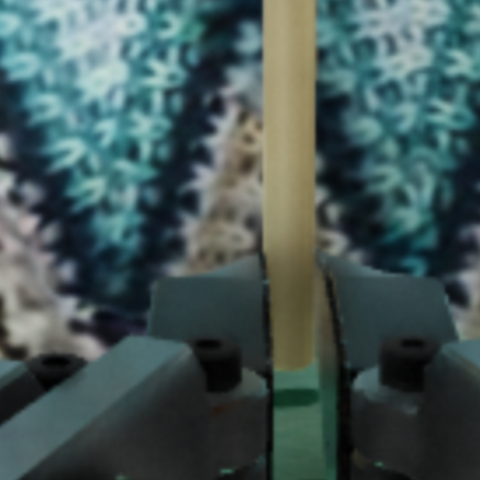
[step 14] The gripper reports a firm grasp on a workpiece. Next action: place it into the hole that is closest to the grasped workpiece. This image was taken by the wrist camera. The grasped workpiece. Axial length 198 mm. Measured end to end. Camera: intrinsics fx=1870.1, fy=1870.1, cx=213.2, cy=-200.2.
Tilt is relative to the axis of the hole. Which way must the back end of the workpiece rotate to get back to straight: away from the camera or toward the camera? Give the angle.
Toward the camera, 3°
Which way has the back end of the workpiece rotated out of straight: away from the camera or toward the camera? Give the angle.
Away from the camera, 3°
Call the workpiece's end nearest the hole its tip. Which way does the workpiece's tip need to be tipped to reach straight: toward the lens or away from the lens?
Away from the lens, by 3°.
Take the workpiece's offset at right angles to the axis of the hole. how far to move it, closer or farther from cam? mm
farther, 3 mm
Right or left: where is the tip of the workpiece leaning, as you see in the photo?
left
